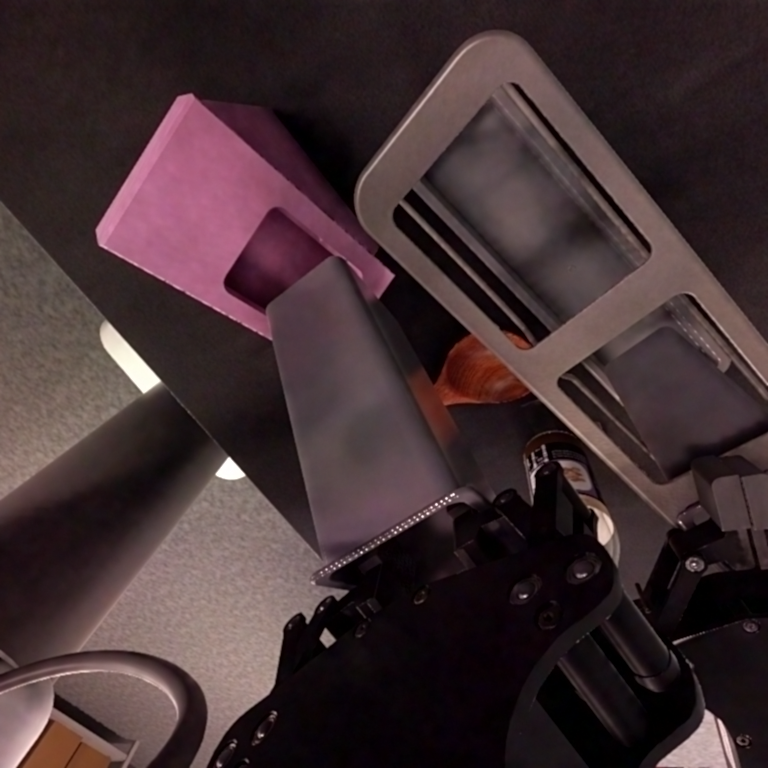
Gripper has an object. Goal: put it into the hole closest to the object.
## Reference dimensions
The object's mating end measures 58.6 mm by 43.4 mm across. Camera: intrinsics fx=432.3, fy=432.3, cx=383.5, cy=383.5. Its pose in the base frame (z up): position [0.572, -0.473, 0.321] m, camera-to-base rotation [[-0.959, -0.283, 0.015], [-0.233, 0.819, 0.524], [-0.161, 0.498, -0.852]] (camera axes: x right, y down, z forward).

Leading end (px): [336, 318]
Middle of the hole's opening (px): [299, 281]
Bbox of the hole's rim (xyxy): [217, 200, 367, 347]
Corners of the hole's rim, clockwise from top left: [274, 200], [367, 276], [318, 347], [217, 287]
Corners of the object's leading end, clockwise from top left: [259, 309], [337, 249], [401, 325], [335, 371]
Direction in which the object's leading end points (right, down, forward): [-0.32, -0.71, 0.63]
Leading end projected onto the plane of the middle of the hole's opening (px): [322, 307]
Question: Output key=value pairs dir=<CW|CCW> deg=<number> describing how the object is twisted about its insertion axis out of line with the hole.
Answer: dir=CW deg=9.1
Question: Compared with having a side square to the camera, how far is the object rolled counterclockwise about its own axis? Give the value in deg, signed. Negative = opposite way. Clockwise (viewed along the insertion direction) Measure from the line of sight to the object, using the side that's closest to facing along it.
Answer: 18.6
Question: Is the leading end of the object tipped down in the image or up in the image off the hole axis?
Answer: Up
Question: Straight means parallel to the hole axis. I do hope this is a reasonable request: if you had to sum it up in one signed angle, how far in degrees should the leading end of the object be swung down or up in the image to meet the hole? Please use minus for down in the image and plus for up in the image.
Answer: -15.9°
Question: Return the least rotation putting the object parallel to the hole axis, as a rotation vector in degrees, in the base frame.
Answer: [14, -8, 11]
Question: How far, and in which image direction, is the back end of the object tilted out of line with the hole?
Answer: 11.3° to the left
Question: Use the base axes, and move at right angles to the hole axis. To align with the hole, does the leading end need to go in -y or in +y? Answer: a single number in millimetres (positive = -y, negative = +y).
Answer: 12.6
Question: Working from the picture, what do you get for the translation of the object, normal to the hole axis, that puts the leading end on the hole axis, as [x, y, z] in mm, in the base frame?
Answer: [11.5, -12.6, 7.3]
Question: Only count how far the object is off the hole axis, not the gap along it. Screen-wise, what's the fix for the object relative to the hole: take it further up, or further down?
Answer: Take it further up on the screen.
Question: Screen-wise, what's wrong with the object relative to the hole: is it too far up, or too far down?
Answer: It's too far down on the screen.
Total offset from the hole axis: 18.5 mm
